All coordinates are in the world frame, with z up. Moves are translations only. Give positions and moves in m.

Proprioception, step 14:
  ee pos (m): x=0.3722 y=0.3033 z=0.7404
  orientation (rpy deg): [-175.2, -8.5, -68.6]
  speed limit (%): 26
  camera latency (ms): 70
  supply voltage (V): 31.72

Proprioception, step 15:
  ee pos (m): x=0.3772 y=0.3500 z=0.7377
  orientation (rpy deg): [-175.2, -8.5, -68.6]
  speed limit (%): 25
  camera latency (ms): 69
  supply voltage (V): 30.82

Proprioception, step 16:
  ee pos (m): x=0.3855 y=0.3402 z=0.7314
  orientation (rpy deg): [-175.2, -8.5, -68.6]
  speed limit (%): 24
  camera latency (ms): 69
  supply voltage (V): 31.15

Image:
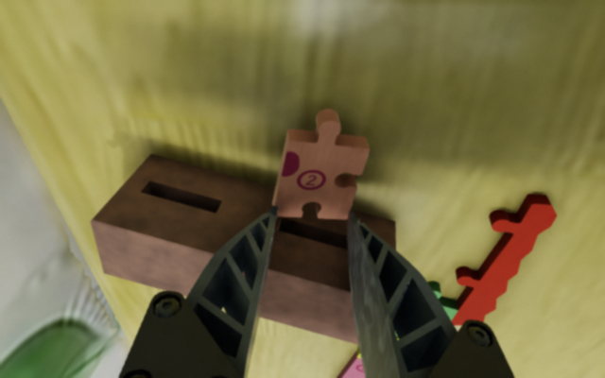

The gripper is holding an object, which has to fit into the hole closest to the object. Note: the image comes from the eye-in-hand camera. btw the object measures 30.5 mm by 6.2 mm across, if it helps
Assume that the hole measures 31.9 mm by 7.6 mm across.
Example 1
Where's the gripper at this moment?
x=0.3855 y=0.3402 z=0.7314
